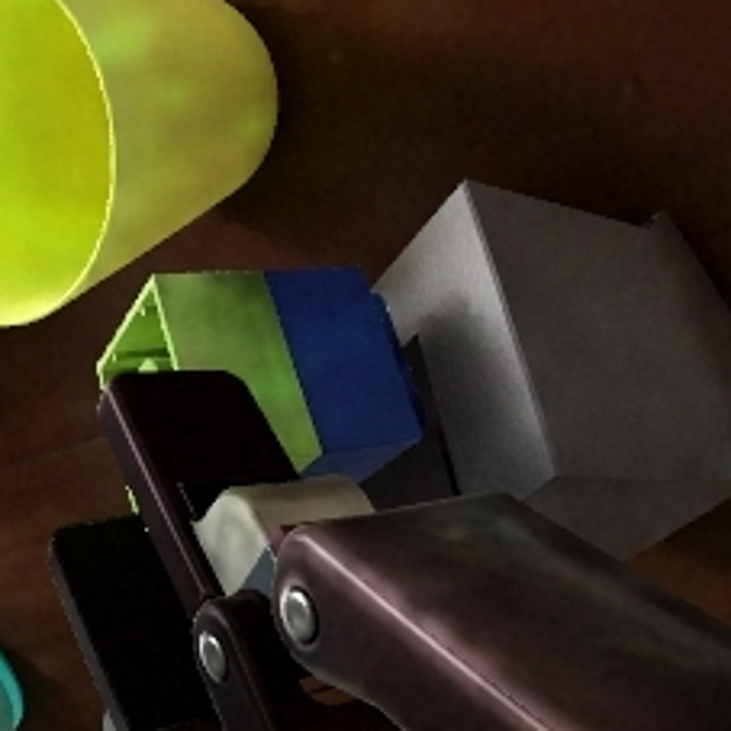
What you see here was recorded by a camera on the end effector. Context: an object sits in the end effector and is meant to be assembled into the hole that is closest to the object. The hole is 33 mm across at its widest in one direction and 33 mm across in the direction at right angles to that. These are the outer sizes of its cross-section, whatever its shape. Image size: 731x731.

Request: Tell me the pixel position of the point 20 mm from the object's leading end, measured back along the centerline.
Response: (270, 398)
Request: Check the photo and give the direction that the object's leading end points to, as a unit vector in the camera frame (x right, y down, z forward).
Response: [0.78, -0.07, 0.62]
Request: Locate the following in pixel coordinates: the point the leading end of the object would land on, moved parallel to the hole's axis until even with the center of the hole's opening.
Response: (400, 390)
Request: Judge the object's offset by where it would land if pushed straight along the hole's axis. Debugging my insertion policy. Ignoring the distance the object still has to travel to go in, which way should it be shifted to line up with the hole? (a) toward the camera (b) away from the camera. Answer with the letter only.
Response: b
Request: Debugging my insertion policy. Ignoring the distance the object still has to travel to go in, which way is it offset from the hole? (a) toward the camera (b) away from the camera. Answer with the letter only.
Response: a
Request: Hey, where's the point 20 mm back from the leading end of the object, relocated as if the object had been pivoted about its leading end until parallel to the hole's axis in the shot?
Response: (266, 375)
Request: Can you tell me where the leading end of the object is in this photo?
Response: (367, 386)
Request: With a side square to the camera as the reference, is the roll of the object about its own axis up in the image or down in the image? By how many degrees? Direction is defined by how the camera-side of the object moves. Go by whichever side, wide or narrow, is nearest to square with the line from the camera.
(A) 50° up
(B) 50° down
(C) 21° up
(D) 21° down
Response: C
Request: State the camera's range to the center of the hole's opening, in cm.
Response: 18.1 cm
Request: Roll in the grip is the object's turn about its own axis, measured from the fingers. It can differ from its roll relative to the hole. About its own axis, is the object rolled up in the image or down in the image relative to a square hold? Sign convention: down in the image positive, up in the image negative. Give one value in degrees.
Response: +19
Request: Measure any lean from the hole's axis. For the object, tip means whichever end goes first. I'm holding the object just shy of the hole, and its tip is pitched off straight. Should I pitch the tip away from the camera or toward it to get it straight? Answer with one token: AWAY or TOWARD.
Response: TOWARD
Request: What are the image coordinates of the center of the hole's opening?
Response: (390, 455)
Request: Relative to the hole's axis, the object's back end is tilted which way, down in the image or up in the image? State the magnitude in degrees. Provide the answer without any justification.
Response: down, 11°
